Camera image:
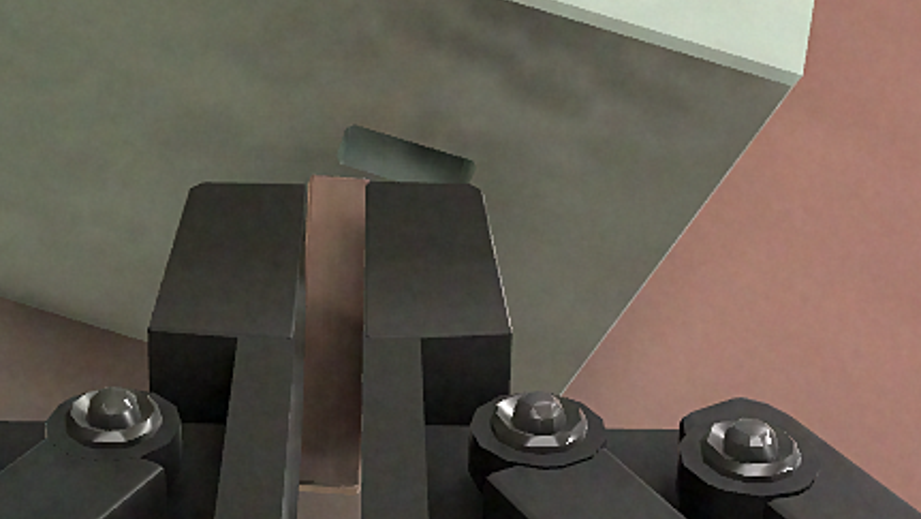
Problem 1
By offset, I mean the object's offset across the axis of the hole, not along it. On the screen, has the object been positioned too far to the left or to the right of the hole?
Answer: It has been positioned too far to the left.
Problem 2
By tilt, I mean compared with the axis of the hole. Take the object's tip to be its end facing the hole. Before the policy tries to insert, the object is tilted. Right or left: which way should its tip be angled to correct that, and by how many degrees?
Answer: Right, 12.3 degrees
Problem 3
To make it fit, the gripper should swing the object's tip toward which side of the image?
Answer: Right
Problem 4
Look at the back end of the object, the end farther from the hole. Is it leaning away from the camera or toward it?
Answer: Toward it
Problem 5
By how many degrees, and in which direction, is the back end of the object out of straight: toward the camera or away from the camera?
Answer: 3.3°, toward the camera
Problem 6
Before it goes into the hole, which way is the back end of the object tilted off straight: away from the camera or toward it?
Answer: The back end is tilted 3.3° toward the camera.
